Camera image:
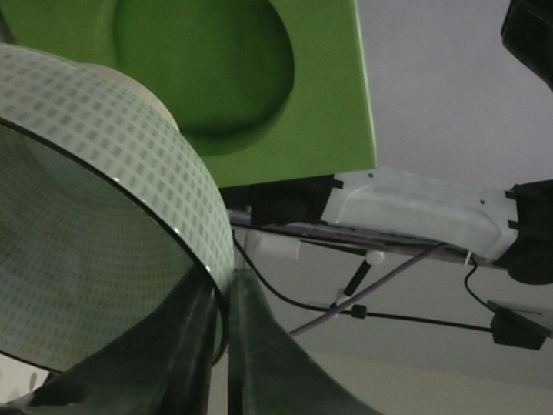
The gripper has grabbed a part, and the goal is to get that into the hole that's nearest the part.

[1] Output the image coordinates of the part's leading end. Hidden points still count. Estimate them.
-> (111, 128)

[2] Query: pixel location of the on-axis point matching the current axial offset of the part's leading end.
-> (145, 134)

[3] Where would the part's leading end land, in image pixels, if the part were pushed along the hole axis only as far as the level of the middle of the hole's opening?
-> (166, 61)

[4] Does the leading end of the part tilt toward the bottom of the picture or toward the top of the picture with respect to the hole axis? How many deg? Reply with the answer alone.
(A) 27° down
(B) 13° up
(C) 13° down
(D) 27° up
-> B

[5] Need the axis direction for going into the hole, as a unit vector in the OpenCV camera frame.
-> [0.12, -0.58, 0.81]

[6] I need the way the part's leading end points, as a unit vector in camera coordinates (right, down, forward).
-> [0.23, -0.73, 0.64]

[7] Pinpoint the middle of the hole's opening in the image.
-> (193, 66)

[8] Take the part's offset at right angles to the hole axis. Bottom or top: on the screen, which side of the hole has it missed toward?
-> top

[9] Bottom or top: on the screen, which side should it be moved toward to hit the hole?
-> bottom

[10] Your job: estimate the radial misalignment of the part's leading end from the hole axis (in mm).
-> 11.1 mm
